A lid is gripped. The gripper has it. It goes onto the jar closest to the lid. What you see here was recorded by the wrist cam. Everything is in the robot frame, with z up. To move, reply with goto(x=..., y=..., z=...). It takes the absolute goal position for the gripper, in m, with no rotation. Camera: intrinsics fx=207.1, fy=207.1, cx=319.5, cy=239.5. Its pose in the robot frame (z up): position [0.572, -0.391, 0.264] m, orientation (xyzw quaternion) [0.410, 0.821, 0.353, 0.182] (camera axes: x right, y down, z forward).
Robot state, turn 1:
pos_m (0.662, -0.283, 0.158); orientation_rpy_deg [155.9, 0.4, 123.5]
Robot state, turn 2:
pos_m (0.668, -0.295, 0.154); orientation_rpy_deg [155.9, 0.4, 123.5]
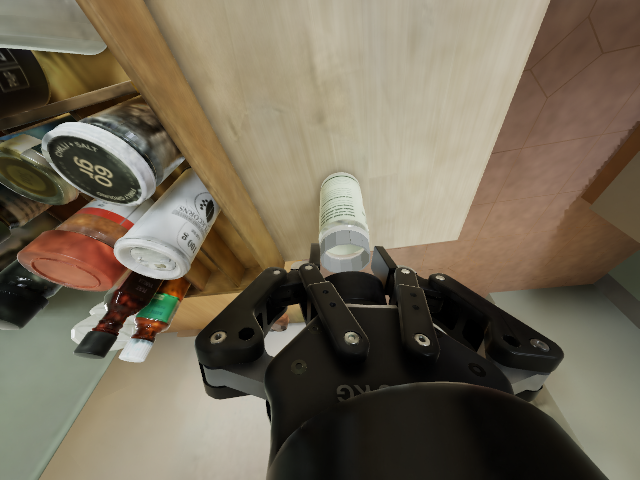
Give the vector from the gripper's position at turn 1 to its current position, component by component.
(0.006, -0.012, -0.004)
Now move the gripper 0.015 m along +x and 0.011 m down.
goto(x=0.683, y=-0.295, z=0.143)
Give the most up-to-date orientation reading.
[155.9, 0.4, 123.5]
